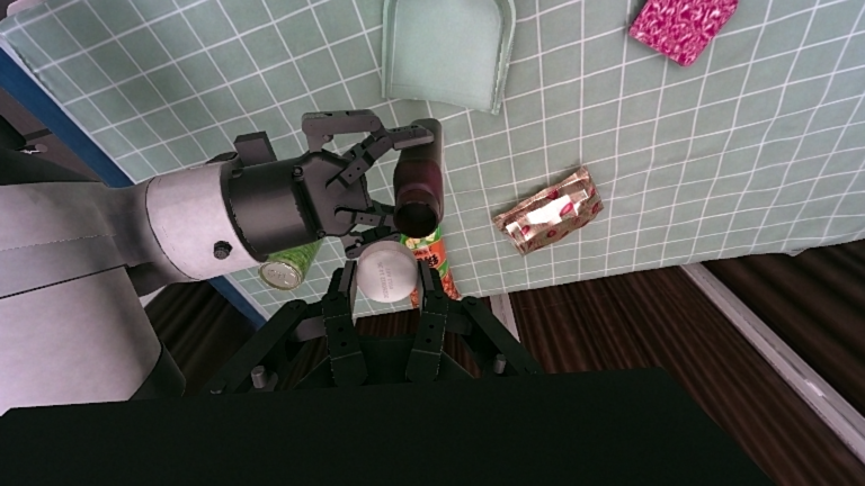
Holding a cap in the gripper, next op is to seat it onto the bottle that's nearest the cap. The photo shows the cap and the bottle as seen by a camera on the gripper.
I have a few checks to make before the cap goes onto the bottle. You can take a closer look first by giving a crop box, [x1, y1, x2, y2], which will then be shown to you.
[330, 180, 490, 340]
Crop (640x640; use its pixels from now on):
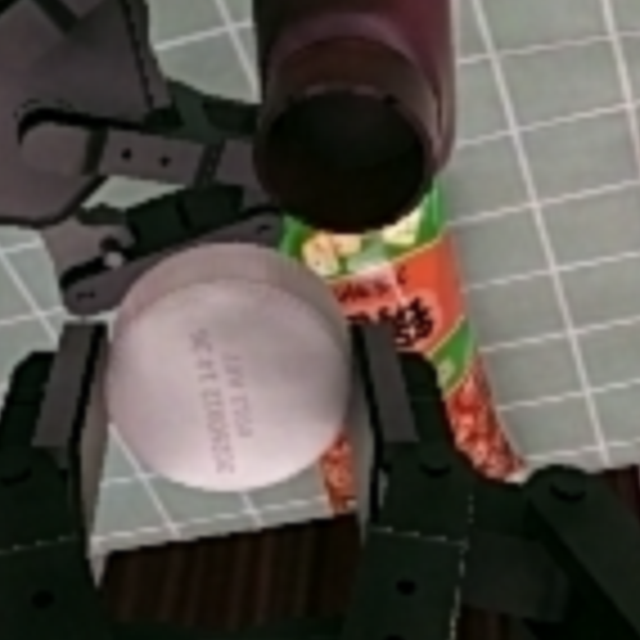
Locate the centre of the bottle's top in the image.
(343,162)
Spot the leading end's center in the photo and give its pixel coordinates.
(232,346)
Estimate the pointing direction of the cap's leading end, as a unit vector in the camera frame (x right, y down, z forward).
[-0.12, -0.46, 0.88]
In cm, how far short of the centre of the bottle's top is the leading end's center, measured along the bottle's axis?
3.36 cm
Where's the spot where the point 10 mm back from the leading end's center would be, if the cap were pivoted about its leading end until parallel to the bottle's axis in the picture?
(223,386)
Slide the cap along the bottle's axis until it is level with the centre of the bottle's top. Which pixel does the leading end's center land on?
(256,231)
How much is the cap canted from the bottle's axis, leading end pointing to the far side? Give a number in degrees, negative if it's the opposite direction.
12
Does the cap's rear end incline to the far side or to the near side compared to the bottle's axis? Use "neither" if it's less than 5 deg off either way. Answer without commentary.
near side
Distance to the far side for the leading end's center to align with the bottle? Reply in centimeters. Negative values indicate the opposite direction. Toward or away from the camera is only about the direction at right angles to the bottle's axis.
-1.99
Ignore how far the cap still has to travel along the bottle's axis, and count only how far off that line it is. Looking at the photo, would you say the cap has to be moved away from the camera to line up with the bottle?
No
